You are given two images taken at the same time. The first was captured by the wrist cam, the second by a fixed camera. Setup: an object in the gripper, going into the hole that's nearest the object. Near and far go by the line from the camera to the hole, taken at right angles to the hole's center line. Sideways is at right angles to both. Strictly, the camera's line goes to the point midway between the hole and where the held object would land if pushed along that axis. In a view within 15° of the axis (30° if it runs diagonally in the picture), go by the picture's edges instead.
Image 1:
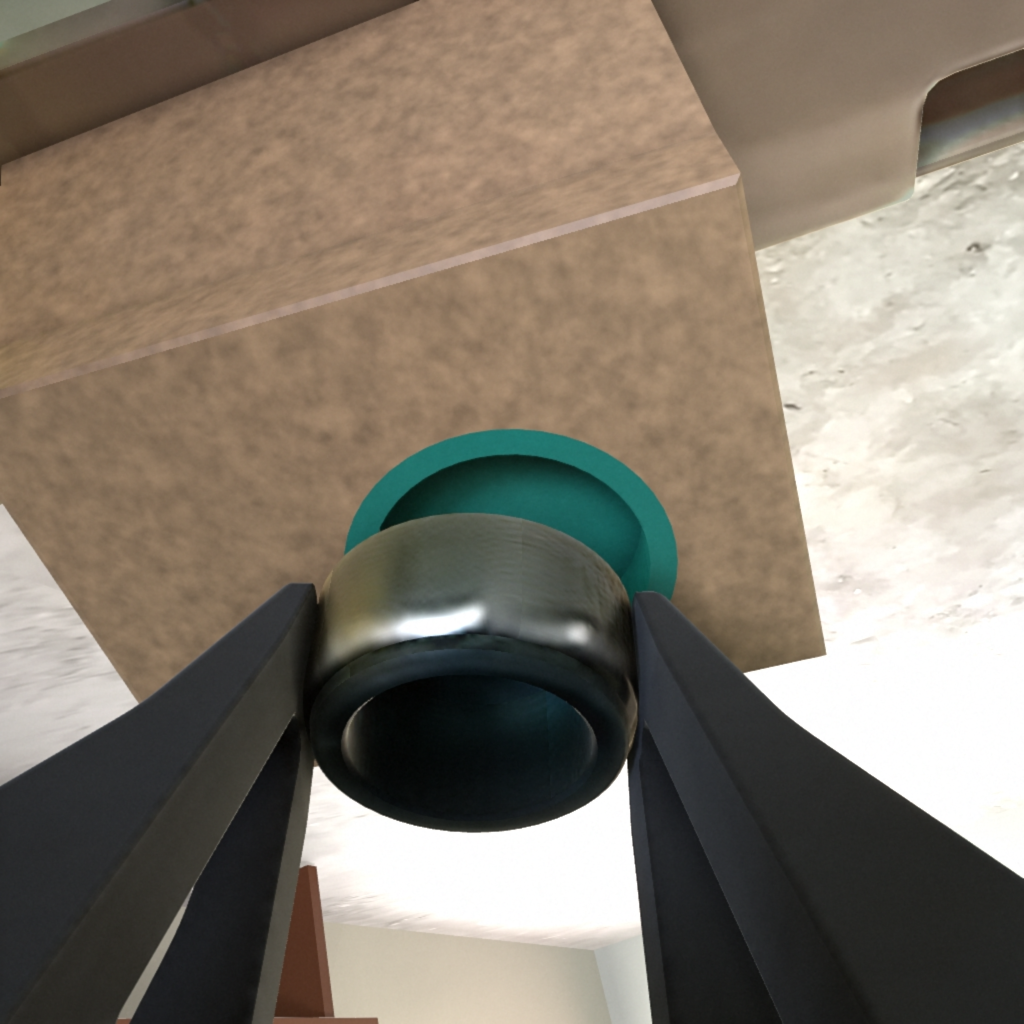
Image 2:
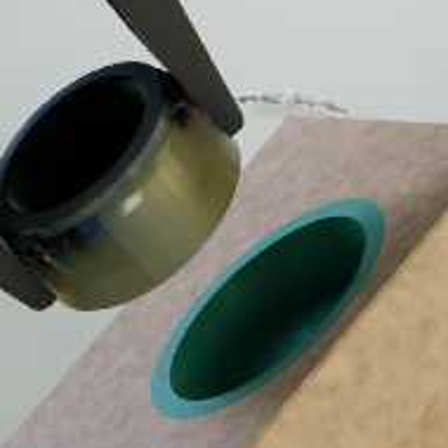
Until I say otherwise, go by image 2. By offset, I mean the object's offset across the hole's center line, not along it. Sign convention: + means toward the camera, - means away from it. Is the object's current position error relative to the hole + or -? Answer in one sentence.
The error is -.

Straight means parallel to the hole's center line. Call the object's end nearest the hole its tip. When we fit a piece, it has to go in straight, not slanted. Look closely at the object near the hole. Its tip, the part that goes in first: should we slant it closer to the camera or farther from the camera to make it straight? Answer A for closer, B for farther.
A

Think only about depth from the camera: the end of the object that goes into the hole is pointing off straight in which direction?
Away from the camera

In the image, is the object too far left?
Yes

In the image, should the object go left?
No

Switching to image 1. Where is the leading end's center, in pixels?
(475, 619)

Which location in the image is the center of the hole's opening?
(510, 573)

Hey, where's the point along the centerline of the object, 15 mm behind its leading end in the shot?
(470, 729)

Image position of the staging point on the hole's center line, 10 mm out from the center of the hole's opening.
(511, 622)

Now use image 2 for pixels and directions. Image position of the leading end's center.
(147, 221)

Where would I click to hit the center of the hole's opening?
(266, 307)

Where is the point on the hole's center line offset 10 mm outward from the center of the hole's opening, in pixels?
(224, 260)

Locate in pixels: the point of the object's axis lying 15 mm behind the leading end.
(86, 156)

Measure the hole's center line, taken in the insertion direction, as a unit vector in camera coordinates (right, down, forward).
[0.61, 0.69, 0.39]

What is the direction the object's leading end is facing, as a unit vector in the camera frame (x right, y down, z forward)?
[0.56, 0.63, 0.54]

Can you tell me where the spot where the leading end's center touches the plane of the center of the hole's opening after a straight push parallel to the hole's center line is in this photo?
(231, 310)

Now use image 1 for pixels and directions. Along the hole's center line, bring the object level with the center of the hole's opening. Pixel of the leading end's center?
(478, 522)

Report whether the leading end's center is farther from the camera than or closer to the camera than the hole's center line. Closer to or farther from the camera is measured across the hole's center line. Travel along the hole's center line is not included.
Closer

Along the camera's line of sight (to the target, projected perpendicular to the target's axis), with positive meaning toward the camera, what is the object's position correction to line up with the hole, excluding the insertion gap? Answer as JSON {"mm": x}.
{"mm": -8}

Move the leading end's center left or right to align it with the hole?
Right
